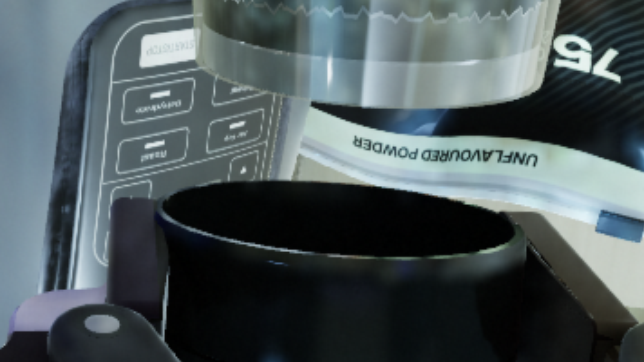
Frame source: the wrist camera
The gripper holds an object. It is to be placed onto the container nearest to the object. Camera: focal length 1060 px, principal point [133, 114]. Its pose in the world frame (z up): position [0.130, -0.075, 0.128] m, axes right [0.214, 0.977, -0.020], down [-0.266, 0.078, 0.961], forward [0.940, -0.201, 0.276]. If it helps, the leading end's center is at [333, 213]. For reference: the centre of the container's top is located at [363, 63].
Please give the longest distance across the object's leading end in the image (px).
376 px
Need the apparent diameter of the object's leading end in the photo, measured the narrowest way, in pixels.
76 px
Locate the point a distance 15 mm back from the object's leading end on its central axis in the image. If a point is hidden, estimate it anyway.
[327, 310]
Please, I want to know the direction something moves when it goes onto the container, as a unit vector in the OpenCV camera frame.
[0.02, -0.96, -0.28]
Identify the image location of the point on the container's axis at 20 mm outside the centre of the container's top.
[353, 194]
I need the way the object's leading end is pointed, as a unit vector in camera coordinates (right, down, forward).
[0.04, -0.99, -0.12]
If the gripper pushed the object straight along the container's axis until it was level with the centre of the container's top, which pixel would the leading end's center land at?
[344, 62]
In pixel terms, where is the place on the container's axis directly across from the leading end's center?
[351, 213]
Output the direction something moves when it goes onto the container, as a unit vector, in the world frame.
[0.00, 0.00, -1.00]
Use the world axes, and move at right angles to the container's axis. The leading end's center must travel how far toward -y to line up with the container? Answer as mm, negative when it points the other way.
-3
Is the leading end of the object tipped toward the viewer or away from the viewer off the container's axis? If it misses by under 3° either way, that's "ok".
Away
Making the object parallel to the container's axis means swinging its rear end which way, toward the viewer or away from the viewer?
Away
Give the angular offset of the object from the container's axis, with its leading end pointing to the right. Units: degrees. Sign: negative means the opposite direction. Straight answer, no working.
-1
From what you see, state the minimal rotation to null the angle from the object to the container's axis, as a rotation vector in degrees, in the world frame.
[1, 9, 0]
